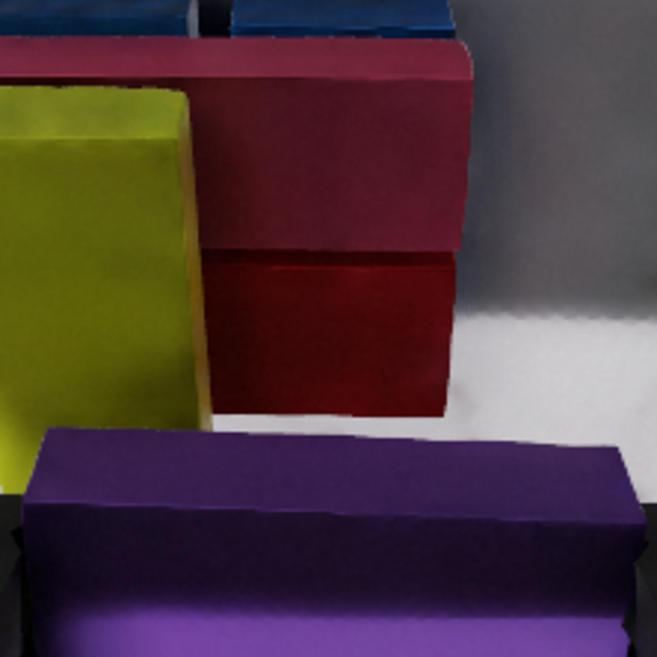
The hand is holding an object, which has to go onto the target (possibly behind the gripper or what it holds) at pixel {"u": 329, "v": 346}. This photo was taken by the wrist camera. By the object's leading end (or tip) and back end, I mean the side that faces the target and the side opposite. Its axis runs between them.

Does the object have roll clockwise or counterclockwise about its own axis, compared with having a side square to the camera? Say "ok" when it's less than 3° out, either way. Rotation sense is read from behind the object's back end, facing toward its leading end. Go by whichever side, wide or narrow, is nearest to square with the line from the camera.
ok
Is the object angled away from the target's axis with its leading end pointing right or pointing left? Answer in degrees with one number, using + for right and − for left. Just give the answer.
0
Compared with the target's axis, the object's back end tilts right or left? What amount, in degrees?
0°
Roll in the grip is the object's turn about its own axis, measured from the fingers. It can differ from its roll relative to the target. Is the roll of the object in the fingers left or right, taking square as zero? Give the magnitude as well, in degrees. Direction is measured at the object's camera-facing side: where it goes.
2° right
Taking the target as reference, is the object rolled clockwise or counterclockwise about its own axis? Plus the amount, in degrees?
1° clockwise
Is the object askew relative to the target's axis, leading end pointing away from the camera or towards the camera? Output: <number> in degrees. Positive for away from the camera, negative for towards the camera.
7
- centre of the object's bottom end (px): (327, 532)
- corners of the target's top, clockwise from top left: (200, 265), (460, 268), (449, 422), (210, 418)
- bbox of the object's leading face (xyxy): [44, 423, 622, 634]
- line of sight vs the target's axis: 48°
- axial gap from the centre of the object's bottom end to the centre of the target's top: 18 mm
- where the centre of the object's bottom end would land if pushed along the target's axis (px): (327, 344)
